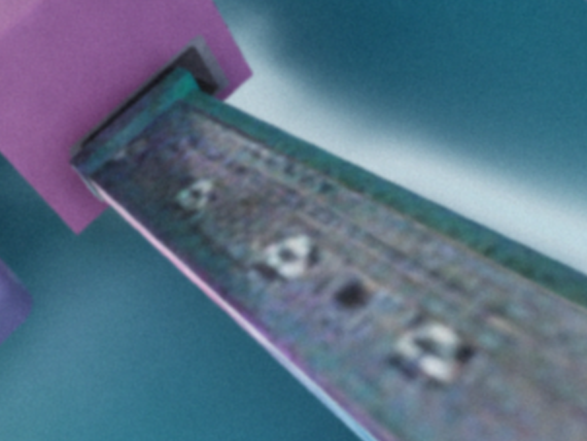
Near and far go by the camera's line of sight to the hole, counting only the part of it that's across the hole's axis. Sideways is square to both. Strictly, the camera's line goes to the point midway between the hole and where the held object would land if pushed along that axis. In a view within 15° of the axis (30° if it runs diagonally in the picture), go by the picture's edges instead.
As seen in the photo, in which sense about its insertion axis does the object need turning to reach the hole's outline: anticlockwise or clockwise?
anticlockwise
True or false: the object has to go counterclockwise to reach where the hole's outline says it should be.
True.
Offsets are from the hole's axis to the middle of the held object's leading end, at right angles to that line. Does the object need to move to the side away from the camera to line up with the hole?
Yes
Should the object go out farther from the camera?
Yes
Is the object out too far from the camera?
No
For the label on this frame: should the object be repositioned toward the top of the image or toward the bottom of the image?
Top
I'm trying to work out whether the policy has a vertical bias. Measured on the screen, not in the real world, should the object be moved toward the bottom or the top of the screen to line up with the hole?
Top
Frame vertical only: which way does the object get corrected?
Toward the top
